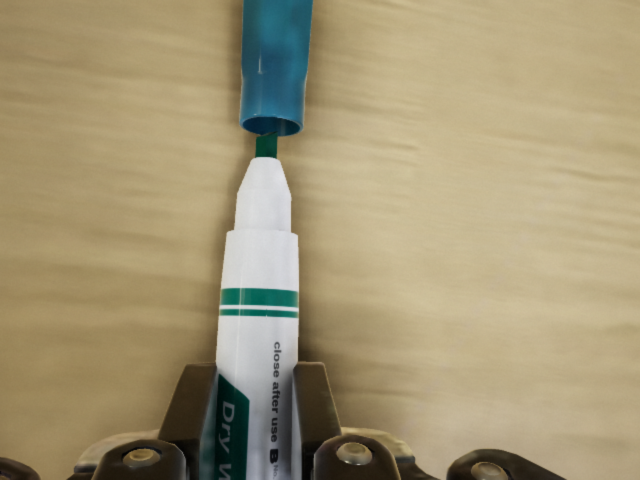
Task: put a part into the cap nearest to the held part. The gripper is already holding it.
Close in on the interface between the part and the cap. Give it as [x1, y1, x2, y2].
[200, 80, 350, 230]
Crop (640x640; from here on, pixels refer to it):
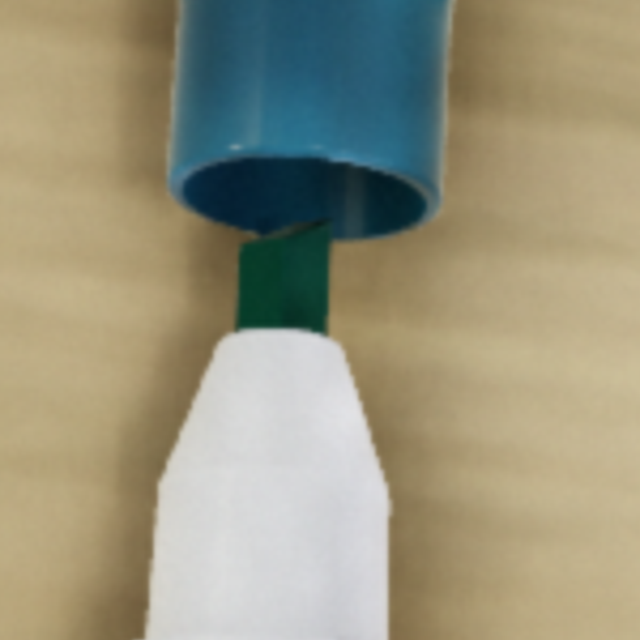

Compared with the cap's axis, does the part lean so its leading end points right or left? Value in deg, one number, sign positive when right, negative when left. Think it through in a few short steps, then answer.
Leading end at (296, 213)
20 mm back along its center line: (280, 579)
If it were straight, that would be at (276, 578)
The difference has a component of 4.7 px right
At about 19.11 px/mm, that's 4.7 / 19.11 = 0.2 mm
Its tail end leans asin(0.2 / 20) = 1° that way, so its leading end points left
Answer: -1

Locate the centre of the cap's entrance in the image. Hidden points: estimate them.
(304, 199)

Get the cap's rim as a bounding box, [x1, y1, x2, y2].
[182, 155, 426, 239]

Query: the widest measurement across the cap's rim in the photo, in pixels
244 px

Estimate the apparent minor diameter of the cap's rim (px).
81 px

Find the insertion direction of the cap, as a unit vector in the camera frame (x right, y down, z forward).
[0.04, -0.99, 0.15]

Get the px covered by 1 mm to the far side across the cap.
6.3

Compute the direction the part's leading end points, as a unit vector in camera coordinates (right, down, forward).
[0.03, -0.99, 0.15]

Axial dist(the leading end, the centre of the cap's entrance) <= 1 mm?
yes

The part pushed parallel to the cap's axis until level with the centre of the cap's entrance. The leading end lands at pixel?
(296, 210)
